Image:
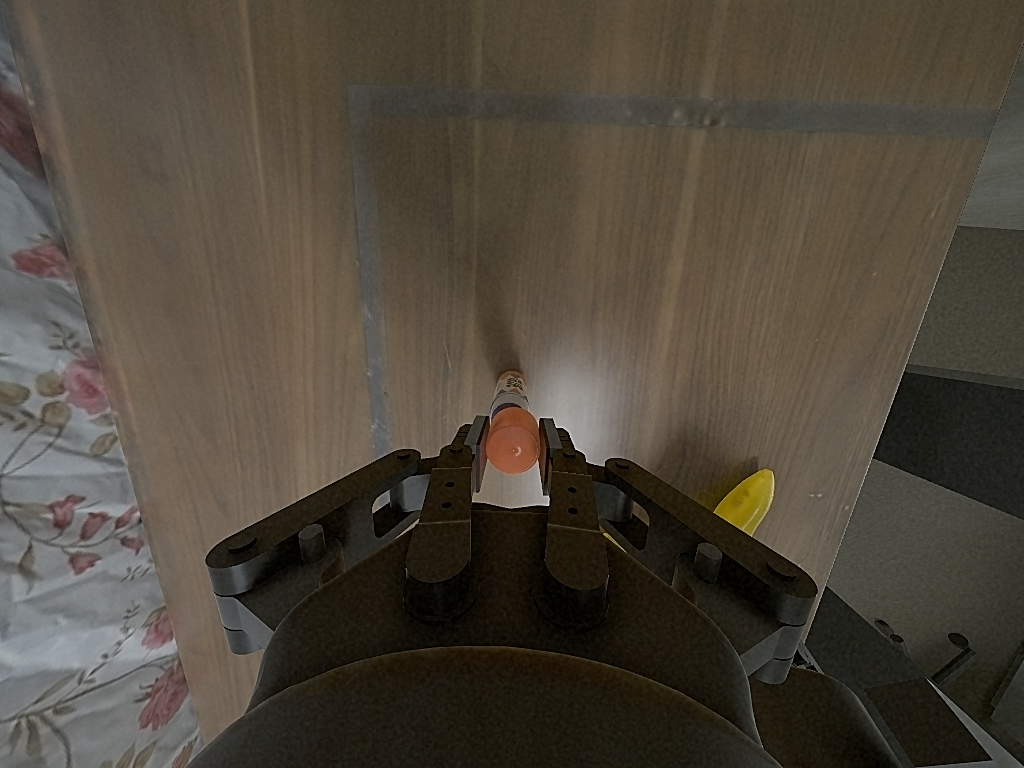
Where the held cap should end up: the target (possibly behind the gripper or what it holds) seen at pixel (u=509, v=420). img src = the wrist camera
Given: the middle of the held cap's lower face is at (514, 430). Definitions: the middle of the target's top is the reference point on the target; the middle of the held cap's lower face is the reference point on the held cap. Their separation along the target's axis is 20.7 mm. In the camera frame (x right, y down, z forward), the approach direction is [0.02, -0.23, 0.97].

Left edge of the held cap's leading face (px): (489, 428)
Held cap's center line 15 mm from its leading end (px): (513, 441)
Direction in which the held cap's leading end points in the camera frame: [0.03, -0.23, 0.97]
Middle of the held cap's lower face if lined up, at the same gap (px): (508, 433)
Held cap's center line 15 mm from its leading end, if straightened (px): (513, 441)
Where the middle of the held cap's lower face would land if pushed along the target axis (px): (514, 417)
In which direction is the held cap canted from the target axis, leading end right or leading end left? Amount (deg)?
0.7° right
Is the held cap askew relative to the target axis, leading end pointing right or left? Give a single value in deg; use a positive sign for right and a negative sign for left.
0.7
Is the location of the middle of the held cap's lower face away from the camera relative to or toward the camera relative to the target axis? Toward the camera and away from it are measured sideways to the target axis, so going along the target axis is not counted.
Toward
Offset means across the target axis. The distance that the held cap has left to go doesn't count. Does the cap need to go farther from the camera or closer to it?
Farther from the camera, by 2 mm.
